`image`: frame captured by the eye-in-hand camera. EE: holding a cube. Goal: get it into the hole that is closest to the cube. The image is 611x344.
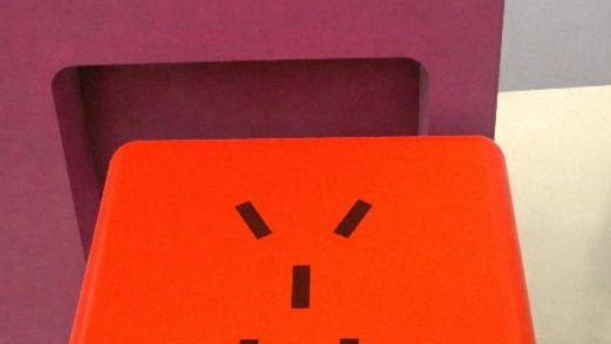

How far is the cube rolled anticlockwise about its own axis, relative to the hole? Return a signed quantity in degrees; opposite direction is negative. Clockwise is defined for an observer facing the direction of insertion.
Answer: 0
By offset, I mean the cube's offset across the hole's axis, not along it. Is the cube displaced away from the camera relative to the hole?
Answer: Yes
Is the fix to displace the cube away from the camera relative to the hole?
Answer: No
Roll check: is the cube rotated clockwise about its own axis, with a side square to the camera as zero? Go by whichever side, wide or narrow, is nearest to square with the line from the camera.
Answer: No
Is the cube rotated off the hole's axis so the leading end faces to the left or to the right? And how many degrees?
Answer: Right, 1°
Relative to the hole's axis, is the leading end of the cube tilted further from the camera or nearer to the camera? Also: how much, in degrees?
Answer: Nearer, 7°
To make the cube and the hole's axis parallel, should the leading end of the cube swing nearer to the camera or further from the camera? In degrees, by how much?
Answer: Further, 7°
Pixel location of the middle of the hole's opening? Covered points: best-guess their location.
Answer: [250, 207]
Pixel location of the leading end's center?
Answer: [313, 254]
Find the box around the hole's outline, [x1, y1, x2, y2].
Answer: [46, 55, 430, 335]
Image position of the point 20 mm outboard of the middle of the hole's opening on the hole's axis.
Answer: [244, 287]
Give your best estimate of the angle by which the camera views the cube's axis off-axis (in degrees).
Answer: 49°
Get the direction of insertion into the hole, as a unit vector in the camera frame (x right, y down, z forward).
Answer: [0.00, -0.55, 0.84]
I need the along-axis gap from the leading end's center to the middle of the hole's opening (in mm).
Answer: 8.6 mm
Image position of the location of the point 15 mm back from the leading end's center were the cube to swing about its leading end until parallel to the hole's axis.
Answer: [313, 317]
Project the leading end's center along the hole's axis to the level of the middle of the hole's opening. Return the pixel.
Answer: [313, 221]
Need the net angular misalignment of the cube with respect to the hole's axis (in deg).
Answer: 7°
